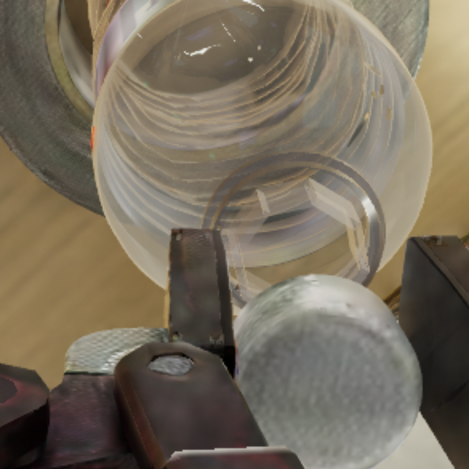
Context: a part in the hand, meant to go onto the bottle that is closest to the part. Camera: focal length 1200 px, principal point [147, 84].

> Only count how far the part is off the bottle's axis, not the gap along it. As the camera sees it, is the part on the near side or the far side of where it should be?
the far side

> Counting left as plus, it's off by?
3 mm
